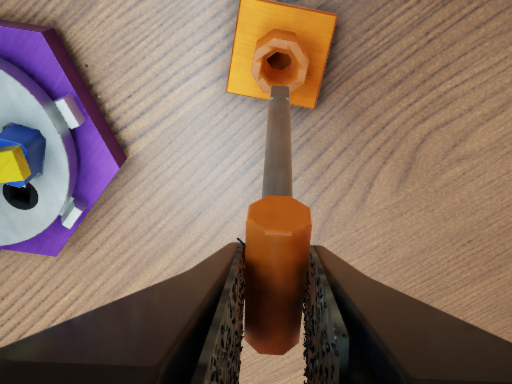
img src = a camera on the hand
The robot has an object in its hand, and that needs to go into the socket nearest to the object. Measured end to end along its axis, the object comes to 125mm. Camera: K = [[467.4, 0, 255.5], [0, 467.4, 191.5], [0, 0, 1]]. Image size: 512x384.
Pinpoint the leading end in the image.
(279, 92)
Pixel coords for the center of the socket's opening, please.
(279, 67)
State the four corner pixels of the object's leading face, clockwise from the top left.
(272, 84), (287, 84), (286, 99), (271, 99)
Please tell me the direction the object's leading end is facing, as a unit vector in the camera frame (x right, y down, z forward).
[0.05, -0.56, 0.83]
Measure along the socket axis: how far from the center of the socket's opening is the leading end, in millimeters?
Can't tell exactly from nearly end-on: about 0 to 24 mm. A look from the side would settle it.
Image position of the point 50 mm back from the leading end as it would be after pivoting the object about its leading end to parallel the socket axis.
(280, 130)
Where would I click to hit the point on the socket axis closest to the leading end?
(279, 76)
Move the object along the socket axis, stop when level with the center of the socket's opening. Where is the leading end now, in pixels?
(279, 83)
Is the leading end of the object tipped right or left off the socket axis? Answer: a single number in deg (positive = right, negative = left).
0.6
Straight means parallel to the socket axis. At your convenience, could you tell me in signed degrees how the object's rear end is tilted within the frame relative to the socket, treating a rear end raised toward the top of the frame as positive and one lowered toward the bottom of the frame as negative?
-6.2°
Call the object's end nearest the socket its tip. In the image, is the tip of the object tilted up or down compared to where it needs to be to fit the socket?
up
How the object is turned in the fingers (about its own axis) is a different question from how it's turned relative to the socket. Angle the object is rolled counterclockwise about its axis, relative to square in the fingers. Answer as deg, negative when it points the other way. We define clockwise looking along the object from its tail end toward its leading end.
-1.0
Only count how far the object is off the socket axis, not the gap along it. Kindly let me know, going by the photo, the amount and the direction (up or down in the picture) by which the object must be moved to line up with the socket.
Up, 7.2 mm
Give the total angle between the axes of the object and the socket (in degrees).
6.3°
